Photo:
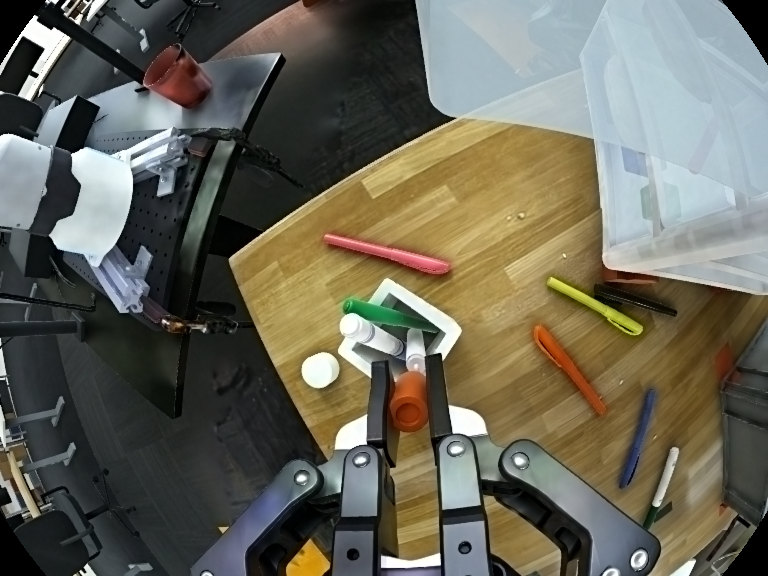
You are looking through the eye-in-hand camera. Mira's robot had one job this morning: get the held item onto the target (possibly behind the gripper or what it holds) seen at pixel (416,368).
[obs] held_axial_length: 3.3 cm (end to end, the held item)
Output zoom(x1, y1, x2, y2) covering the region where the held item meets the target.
zoom(370, 340, 470, 440)
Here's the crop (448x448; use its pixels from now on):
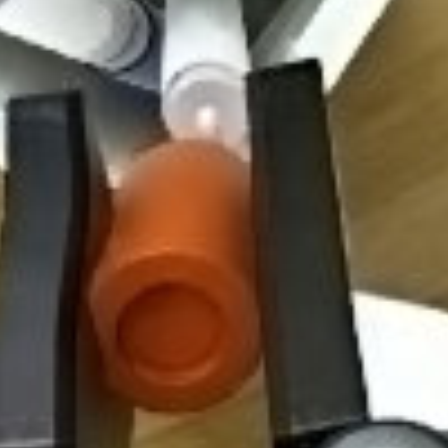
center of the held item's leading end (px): (190, 213)
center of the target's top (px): (207, 127)
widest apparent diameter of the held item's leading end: 157 px
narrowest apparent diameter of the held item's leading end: 147 px
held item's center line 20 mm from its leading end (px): (180, 279)
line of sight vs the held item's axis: 17°
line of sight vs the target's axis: 13°
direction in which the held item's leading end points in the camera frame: [0.13, 0.03, 0.99]

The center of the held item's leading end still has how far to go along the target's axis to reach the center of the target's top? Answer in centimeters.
Can't tell exactly when looking along the axis: about 4.40 to 6.50 cm. A side view would settle it.
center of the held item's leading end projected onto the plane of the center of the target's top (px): (221, 100)
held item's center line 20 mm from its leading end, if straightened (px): (172, 275)

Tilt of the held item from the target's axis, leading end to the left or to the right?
left

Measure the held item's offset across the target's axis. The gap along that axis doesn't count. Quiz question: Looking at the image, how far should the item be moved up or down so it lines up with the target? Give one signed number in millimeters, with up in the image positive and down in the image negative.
-4.1 mm

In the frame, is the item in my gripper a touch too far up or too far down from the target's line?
up

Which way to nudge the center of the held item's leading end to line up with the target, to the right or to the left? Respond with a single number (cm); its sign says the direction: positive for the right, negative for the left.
-0.20

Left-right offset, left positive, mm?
-2.0 mm

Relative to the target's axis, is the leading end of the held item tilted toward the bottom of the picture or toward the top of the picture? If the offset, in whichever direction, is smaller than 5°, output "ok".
ok
